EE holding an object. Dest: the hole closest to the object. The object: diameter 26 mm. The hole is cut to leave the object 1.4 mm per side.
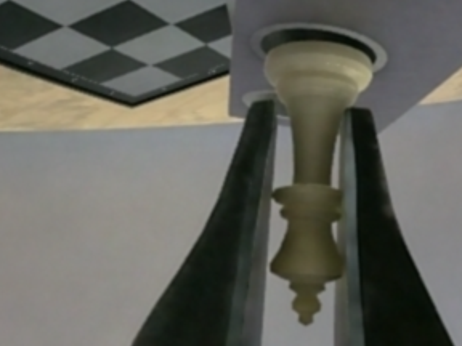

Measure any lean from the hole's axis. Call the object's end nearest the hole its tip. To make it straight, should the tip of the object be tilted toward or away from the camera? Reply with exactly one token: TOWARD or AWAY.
TOWARD
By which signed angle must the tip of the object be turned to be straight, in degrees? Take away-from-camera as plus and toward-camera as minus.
-2.1°
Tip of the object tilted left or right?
Left
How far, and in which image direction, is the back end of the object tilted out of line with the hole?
3.8° to the right
